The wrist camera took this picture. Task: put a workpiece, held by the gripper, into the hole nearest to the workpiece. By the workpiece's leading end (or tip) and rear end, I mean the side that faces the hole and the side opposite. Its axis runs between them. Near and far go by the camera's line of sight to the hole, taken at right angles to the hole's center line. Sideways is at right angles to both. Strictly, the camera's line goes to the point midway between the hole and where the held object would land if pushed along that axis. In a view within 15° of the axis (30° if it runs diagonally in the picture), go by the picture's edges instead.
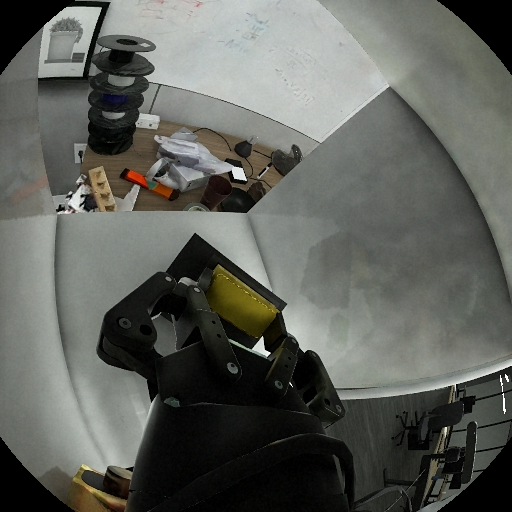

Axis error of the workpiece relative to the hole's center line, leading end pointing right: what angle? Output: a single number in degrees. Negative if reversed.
3
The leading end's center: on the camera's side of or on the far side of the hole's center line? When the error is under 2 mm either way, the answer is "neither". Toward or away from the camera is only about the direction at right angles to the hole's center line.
neither
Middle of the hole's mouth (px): [235, 298]
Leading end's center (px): [236, 299]
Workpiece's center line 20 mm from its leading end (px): [239, 306]
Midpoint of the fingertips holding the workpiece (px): [239, 295]
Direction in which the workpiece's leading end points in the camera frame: [-0.20, -0.10, 0.97]
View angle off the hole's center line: 19°
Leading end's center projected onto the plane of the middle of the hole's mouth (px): [235, 298]
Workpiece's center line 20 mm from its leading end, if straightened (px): [240, 306]
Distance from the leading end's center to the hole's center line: 0.1 mm
